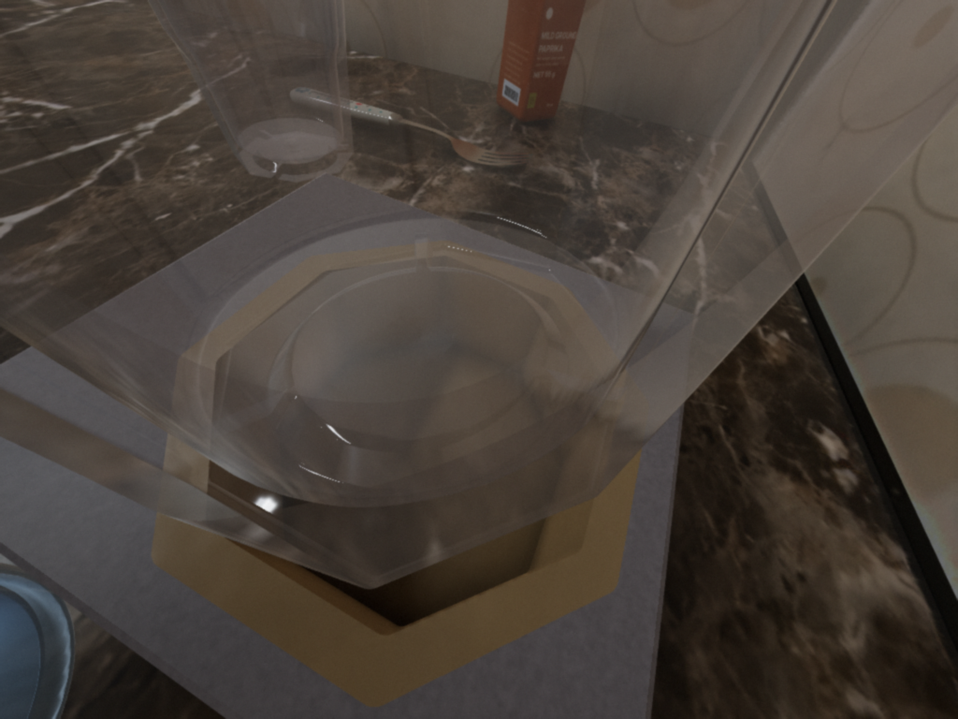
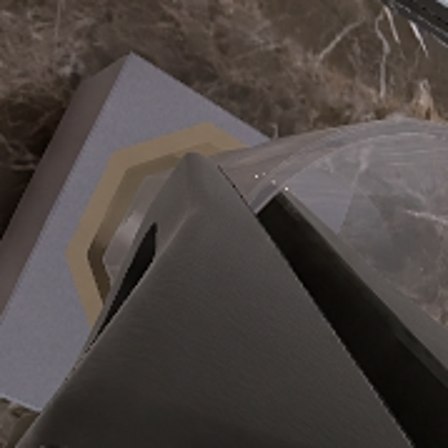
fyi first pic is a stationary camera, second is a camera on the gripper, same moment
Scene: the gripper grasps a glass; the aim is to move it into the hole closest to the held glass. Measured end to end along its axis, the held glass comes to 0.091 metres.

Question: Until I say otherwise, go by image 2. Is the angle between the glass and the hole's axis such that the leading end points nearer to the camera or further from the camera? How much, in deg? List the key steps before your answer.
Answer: Leading end at (213, 262)
10 mm back along its center line: (225, 270)
If it were straight, that would be at (230, 265)
The difference has a component of 3.4 px nearer to the camera
At about 3.07 px/mm, that's 3.4 / 3.07 = 1.1 mm
Its rear end leans asin(1.1 / 10) = 6° that way, so its leading end points further from the camera
So: 6 deg further
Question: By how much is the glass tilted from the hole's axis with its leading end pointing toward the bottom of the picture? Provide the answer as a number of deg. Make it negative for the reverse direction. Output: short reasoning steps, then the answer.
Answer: Leading end at (213, 262)
10 mm back along its center line: (225, 270)
If it were straight, that would be at (230, 265)
The difference has a component of 5.3 px toward the bottom of the picture
At about 3.52 px/mm, that's 5.3 / 3.52 = 1.5 mm
Its rear end leans asin(1.5 / 10) = 9° that way, so its leading end points toward the top of the picture
So: -9
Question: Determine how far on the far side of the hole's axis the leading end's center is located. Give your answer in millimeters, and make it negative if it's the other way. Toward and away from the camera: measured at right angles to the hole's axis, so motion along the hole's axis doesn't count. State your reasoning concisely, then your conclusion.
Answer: Image 2: leading end at (213, 262), hole at (201, 259)
Image 1: leading end at (422, 350), hole at (425, 381)
Let g be the gap along the axis, d the offset away from image 2's camera, and s the offset downward in image 2
s ≈ 0.5 mm
In image 2 it looks 3.8 mm out along the axis: 0.46 g + 0.89 d = 3.8
In image 1 it looks 5.0 mm out along the axis: 0.53 g - 0.82 d + 0.21 s = 5.0
Solving: g = 8.8 mm, d = -0.3 mm
So: -0.3
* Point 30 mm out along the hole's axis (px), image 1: (423, 242)
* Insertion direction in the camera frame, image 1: [-0.12, 0.58, 0.80]
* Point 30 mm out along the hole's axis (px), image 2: (252, 266)
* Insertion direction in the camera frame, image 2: [-0.44, 0.13, 0.89]
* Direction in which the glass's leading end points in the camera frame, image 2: [-0.31, 0.00, 0.95]
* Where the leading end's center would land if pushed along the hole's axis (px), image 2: (200, 260)
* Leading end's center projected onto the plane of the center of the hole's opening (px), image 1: (422, 379)
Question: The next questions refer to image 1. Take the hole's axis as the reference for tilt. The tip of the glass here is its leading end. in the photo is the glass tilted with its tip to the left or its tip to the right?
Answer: right
